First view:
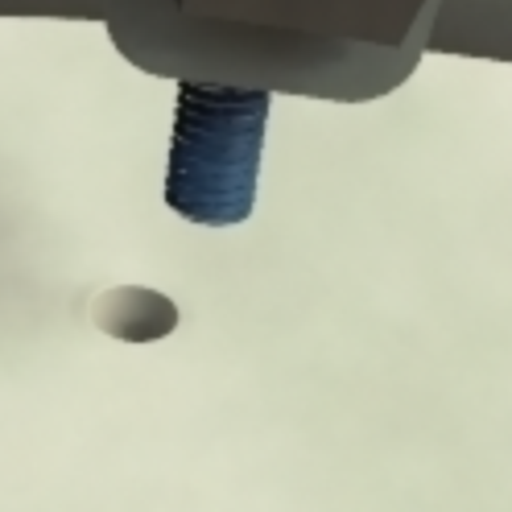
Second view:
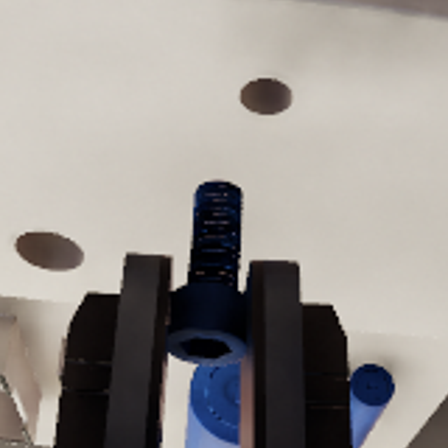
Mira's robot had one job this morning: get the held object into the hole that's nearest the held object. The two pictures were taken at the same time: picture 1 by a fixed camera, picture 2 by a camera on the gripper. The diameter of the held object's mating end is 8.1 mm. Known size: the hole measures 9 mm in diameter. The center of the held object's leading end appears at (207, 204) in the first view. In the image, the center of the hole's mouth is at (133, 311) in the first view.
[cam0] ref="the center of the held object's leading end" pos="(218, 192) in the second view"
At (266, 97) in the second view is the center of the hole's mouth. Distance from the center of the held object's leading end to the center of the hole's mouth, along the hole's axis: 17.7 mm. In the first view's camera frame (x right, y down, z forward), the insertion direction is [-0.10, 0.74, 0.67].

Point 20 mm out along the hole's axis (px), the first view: (154, 141)
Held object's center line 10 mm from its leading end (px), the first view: (223, 102)
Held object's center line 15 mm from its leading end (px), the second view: (212, 271)
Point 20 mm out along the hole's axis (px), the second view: (260, 191)
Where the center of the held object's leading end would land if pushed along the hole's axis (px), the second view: (226, 110)
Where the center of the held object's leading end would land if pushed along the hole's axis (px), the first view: (182, 355)

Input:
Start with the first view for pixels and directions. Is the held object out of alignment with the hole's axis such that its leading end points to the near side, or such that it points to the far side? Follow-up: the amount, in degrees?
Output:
1° to the near side

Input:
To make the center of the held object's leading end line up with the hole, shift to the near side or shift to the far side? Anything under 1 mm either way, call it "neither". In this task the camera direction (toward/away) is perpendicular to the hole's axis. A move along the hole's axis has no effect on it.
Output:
Far side

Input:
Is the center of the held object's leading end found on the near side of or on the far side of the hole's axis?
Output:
Near side
